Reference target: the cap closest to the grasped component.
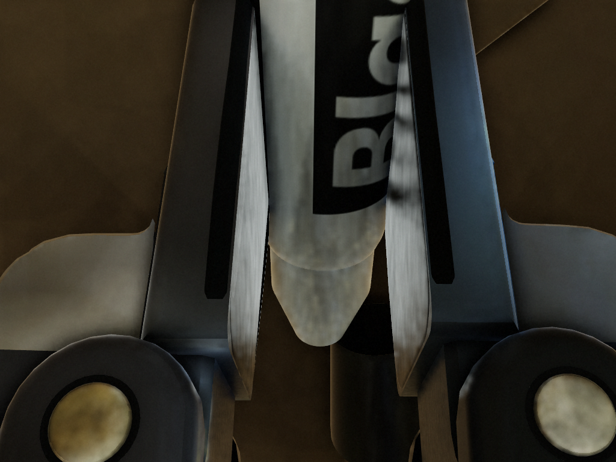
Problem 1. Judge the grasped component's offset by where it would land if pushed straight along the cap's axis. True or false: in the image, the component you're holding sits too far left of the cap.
True

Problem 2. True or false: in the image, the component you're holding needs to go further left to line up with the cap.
False

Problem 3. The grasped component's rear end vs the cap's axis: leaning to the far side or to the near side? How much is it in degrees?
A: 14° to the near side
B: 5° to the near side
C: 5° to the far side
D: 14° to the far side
A

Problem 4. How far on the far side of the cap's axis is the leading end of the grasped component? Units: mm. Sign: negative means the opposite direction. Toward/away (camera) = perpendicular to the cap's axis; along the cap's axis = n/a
-4

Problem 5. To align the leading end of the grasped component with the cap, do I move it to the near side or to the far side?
far side
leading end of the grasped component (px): x=319, y=326
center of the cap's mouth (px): x=376, y=329
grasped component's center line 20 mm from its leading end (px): x=322, y=226
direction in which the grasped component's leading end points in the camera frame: [-0.01, 0.78, 0.63]
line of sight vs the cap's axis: 55°
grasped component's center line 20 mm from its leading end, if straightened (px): x=306, y=209
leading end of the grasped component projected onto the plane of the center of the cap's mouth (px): x=322, y=349
